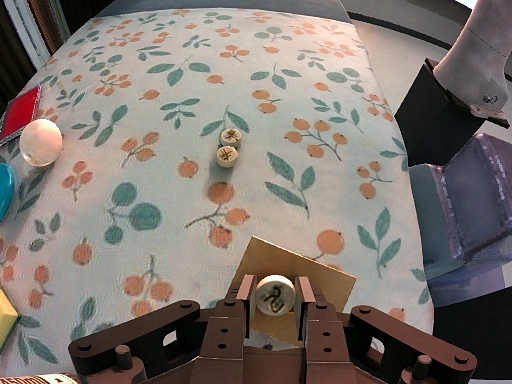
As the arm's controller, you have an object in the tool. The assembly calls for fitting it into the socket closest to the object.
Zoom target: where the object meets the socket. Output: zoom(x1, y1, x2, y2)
zoom(210, 250, 340, 380)
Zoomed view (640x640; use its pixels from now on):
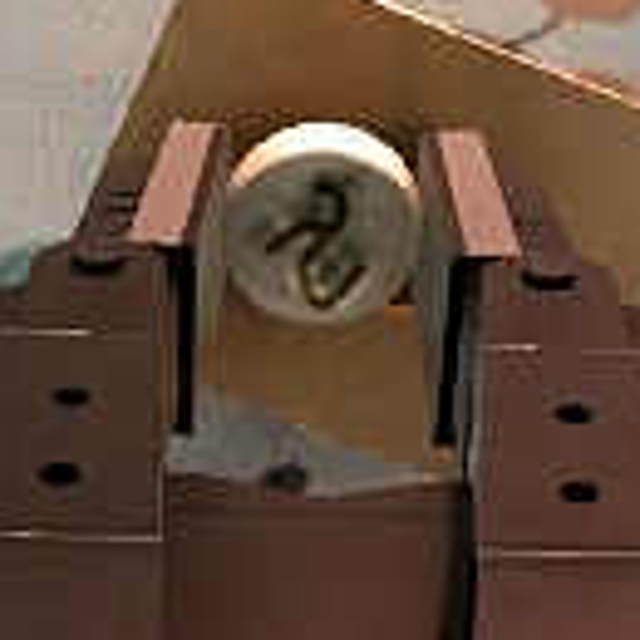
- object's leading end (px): [321, 209]
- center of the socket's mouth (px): [407, 221]
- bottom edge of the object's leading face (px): [321, 292]
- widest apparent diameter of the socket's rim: 200 px
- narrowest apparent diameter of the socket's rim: 189 px
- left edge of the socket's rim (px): [307, 222]
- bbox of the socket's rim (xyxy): [307, 124, 505, 315]
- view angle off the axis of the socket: 11 deg
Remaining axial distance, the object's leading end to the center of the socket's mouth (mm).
Hard to tell from nearly end-on: roughly 10 to 29 mm. A look from the side would settle it.
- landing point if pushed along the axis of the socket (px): [324, 190]
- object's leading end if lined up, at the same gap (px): [412, 242]
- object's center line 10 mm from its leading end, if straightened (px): [320, 223]
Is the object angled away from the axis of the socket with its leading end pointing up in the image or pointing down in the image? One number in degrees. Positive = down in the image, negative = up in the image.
-12
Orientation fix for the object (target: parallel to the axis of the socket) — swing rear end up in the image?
yes
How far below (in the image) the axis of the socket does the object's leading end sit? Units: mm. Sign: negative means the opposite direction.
-4.4
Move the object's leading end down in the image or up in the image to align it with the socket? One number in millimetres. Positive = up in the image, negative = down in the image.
-4.4
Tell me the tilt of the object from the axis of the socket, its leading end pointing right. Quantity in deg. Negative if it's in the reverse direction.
0
